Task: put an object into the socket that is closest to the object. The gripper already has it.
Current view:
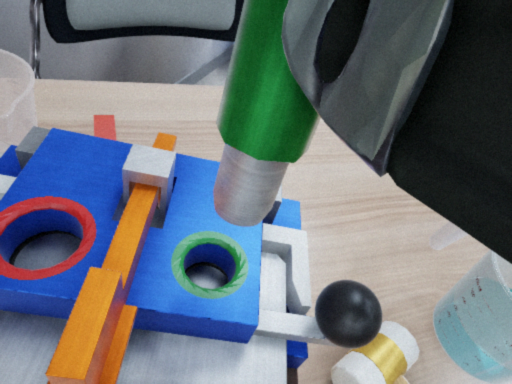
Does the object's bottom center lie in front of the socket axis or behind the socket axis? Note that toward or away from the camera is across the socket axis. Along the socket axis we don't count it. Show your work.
Bottom at (239, 210), socket at (210, 262)
Gap along the axis ≈ 32.2 mm
Pushed straight in, it lands at (220, 268)
Its miss has a component of 3.3 px toward the viewer
Scale that way ≈ 2.5 px/mm
Offset = 3.3 / 2.5 = 1.3 mm
Final answer: in front
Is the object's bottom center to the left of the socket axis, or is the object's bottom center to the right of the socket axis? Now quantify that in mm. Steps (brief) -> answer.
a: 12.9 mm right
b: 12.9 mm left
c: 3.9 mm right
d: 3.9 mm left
Bottom at (239, 210), socket at (210, 262)
Gap along the axis ≈ 32.2 mm
Pushed straight in, it lands at (220, 268)
Its miss has a component of 11.2 px to the right
Scale that way ≈ 2.88 px/mm
Offset = 11.2 / 2.88 = 3.9 mm
Final answer: c
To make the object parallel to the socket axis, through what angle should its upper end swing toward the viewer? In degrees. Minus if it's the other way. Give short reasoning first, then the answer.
If it were straight, the object would be seen about 41° from end-on
It's seen about 53° from end-on
Its upper end leans 53 - 41 = 12° away from the viewer, so its bottom points toward the viewer
Final answer: 12
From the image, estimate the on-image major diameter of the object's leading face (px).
53
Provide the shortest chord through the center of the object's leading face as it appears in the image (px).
32
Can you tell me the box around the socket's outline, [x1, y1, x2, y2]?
[182, 239, 238, 288]
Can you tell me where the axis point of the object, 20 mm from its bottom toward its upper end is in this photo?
(258, 150)
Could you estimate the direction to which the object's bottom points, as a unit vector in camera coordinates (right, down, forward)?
[-0.27, 0.79, 0.55]
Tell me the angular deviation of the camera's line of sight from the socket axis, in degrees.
32
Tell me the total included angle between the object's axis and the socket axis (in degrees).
12
